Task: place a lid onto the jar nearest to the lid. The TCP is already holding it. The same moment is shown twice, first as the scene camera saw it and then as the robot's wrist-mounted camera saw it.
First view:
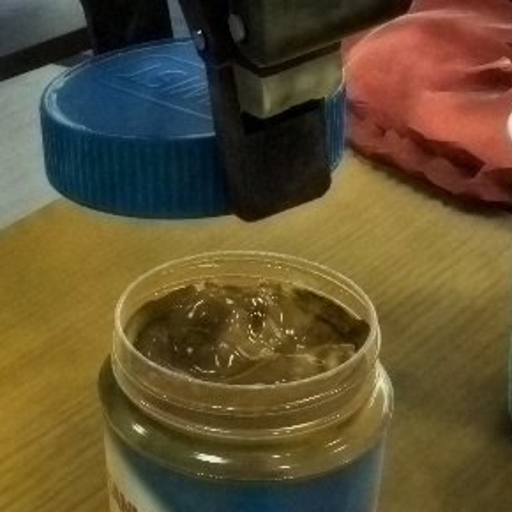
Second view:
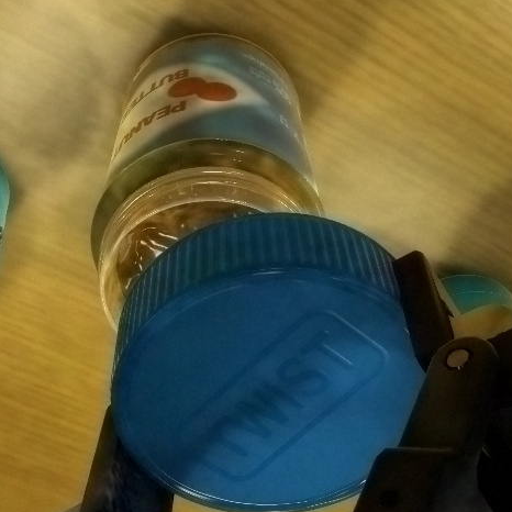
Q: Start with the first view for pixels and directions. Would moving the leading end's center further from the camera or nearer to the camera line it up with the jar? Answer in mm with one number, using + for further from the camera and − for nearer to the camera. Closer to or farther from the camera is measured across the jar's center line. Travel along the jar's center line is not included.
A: -16.2
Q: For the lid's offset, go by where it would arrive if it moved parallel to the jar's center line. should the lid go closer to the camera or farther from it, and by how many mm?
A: closer to the camera, 16.2 mm
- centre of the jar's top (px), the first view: (240, 312)
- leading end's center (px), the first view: (187, 153)
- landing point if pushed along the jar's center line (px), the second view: (262, 248)
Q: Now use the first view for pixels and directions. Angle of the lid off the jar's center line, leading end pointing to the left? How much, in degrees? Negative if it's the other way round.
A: -1
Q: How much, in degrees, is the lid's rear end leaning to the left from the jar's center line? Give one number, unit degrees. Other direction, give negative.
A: +1
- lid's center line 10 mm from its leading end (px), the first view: (186, 117)
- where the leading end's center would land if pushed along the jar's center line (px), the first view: (189, 279)
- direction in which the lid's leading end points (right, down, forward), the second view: [-0.06, -0.44, 0.90]
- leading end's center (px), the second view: (271, 341)
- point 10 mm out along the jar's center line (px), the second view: (210, 314)
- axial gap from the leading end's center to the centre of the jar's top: 37.6 mm
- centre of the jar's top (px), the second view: (210, 291)
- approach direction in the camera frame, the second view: [-0.06, -0.46, 0.89]
